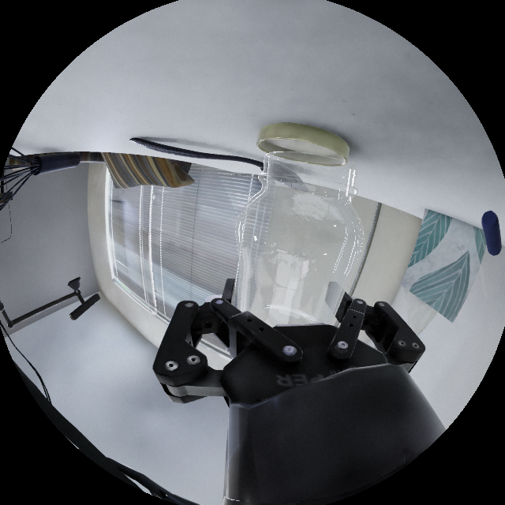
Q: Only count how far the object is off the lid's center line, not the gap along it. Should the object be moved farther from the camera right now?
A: Yes
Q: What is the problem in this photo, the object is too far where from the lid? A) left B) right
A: B
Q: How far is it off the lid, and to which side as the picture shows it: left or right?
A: 6.6 mm to the right
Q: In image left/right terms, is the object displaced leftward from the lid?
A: No
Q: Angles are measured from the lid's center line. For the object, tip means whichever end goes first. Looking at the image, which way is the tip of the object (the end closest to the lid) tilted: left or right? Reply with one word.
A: left
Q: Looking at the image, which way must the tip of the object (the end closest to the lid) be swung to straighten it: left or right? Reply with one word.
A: right
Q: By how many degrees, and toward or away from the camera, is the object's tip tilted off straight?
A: 4.2 degrees, toward the camera.
